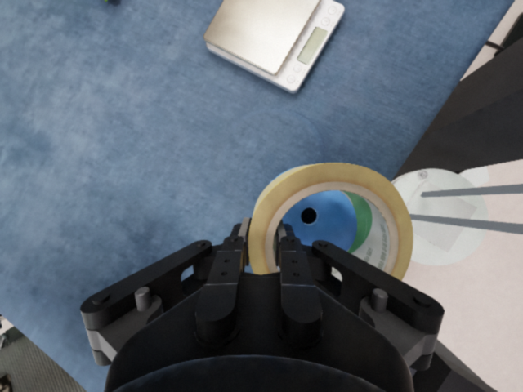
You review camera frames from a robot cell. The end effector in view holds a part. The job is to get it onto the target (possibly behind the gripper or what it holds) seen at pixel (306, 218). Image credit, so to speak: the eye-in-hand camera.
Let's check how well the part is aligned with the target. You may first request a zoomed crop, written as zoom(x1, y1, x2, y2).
zoom(250, 120, 430, 300)
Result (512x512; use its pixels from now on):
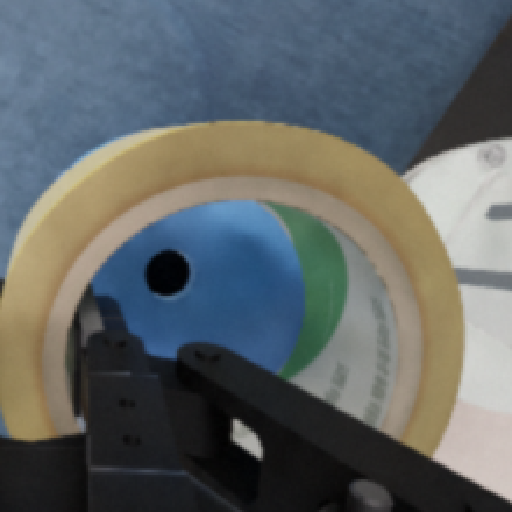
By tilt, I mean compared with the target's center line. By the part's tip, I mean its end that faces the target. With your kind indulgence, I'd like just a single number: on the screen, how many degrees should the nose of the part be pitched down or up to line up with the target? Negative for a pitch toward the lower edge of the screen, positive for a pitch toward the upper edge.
-11°
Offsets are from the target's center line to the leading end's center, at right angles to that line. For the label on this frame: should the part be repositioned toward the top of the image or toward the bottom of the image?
Top
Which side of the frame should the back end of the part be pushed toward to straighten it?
Left
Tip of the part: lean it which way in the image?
Right
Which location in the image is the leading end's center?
(178, 299)
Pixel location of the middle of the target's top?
(159, 280)
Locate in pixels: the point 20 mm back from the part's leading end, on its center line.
(196, 321)
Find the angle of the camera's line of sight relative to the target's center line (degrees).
7
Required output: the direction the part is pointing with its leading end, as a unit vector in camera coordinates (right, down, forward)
[0.02, -0.15, 0.99]
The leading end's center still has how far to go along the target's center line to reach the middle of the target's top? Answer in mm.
Unclear when looking along the axis: probably 22 to 43 mm. A side view would help.
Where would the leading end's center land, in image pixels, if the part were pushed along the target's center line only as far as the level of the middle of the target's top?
(169, 291)
